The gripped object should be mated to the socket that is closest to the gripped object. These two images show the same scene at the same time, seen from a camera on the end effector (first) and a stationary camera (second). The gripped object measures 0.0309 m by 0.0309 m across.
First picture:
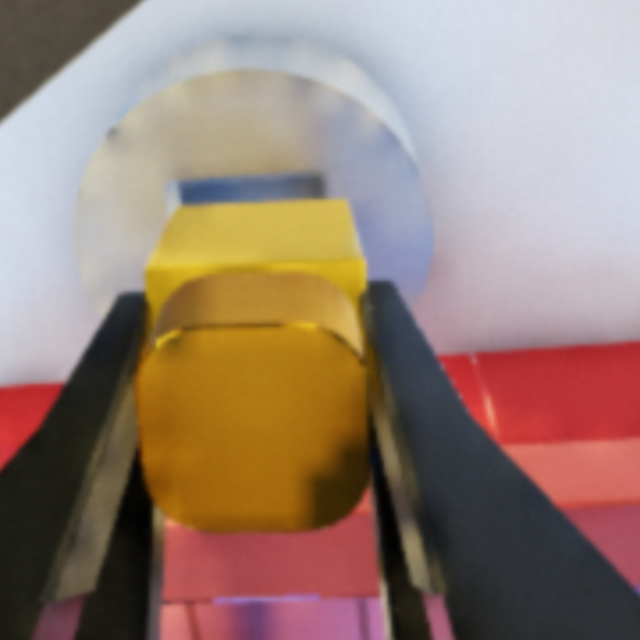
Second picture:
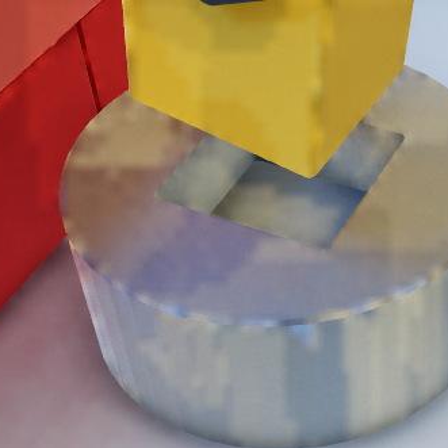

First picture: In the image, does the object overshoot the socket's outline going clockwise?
Yes.
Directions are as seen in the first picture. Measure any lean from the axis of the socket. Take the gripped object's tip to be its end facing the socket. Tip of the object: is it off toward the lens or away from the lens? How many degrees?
Away from the lens, 9°
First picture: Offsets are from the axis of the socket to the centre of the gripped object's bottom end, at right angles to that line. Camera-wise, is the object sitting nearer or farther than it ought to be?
nearer
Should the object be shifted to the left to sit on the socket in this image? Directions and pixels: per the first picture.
Yes
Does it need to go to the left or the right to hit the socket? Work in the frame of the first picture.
left
